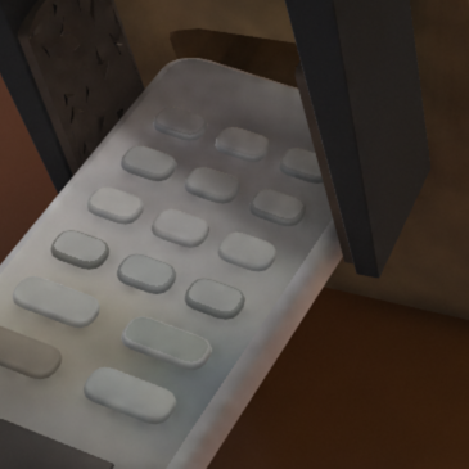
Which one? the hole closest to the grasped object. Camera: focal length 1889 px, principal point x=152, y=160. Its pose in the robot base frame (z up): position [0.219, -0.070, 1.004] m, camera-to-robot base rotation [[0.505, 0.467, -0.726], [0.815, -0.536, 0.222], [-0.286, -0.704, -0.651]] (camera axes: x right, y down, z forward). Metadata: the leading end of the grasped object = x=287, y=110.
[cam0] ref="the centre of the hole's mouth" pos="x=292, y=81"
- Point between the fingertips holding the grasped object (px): x=245, y=190
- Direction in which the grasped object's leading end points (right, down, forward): [0.44, -0.56, 0.70]
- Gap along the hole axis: 3 mm
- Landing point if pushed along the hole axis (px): x=296, y=98
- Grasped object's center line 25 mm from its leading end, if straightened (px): x=224, y=206
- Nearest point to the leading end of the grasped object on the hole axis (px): x=284, y=94
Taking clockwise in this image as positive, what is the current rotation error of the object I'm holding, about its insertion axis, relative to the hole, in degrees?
+15°
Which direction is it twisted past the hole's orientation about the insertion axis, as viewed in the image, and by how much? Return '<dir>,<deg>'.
clockwise,15
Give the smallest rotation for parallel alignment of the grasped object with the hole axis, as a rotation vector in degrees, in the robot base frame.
[10, 5, -6]
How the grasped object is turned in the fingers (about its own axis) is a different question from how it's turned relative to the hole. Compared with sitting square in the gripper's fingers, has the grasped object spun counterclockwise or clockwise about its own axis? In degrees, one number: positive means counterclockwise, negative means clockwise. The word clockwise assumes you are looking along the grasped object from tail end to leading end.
-12
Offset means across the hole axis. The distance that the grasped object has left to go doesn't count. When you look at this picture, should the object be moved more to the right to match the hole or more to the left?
left
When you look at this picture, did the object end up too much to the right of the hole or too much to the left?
right
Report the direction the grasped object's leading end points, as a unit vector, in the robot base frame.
[-0.55, 0.81, -0.19]
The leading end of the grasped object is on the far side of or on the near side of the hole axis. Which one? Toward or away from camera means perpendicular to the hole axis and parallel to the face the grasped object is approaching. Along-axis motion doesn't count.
Far side
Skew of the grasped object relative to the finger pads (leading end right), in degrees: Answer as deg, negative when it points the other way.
-1
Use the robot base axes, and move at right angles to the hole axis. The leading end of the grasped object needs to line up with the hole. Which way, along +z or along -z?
+z
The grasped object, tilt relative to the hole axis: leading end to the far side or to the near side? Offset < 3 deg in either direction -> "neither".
Far side
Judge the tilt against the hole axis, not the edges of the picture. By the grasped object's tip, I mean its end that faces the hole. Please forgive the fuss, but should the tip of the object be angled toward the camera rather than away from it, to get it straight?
Yes
